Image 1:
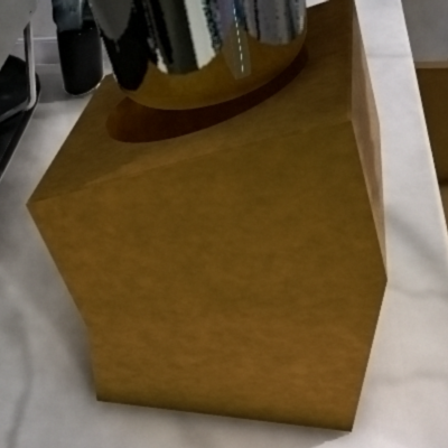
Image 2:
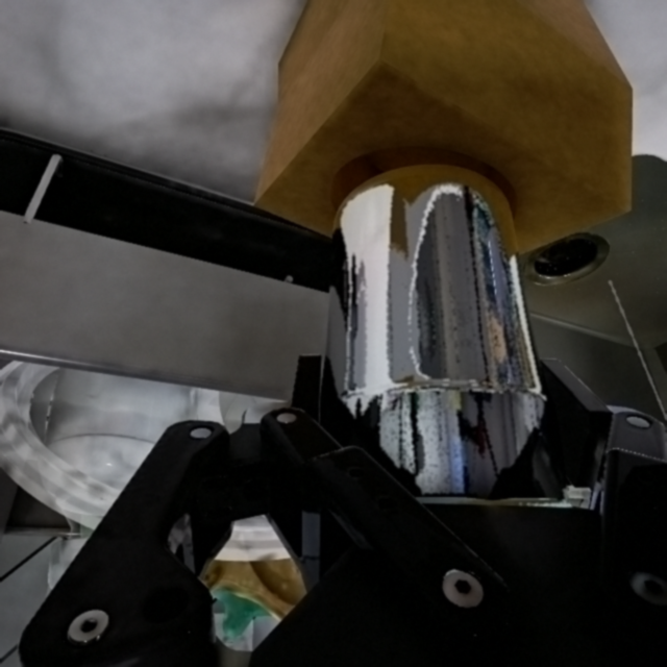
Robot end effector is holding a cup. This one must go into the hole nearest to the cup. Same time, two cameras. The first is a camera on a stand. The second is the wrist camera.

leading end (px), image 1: [210, 65]
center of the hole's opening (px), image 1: [201, 88]
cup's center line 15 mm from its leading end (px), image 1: [200, 18]
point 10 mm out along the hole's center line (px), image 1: [191, 58]
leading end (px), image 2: [418, 212]
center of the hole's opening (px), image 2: [420, 206]
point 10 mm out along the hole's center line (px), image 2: [416, 231]
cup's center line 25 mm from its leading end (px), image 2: [422, 278]
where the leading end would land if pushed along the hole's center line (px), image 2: [420, 198]
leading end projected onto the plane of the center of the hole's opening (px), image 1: [215, 81]

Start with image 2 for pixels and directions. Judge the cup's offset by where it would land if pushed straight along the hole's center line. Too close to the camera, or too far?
Too close.

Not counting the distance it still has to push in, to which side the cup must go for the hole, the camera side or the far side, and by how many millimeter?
To the far side, 5 mm.

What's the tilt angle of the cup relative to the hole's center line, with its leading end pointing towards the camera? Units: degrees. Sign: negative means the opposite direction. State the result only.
-3

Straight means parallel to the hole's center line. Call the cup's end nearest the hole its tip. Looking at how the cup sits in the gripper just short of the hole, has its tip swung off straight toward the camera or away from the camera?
Its tip has swung 3° away from the camera.

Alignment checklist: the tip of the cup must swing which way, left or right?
right

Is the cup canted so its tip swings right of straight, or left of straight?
Left

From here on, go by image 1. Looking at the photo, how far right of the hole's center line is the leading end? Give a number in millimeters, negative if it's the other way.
+4
